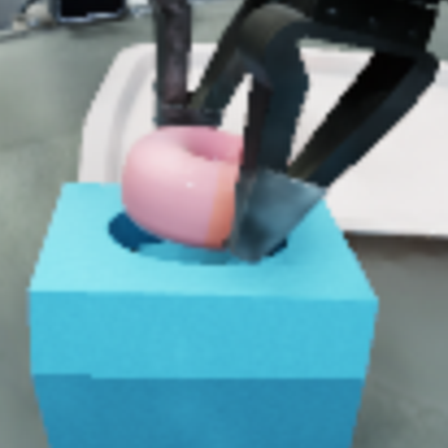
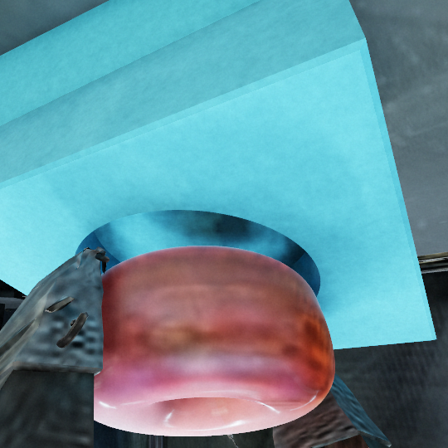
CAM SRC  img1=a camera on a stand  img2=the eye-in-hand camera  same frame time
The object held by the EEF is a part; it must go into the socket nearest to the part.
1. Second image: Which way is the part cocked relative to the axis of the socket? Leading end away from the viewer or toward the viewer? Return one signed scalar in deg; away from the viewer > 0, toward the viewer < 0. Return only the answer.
0
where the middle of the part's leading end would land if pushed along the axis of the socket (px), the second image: (197, 286)
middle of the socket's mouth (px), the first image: (198, 230)
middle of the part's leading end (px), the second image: (196, 297)
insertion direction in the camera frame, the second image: [0.09, -0.73, 0.68]
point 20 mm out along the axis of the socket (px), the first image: (204, 172)
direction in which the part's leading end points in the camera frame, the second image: [-0.02, -0.74, 0.68]
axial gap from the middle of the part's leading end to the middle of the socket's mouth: 3.0 mm
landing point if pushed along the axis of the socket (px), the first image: (200, 230)
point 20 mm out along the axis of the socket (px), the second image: (187, 367)
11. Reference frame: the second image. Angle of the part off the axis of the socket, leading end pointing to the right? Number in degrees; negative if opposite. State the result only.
-6
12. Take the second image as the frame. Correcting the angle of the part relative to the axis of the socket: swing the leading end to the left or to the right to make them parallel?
right
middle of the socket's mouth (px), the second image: (194, 286)
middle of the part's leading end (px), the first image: (201, 222)
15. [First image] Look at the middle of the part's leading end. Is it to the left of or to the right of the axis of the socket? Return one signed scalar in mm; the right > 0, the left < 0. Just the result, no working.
0.8
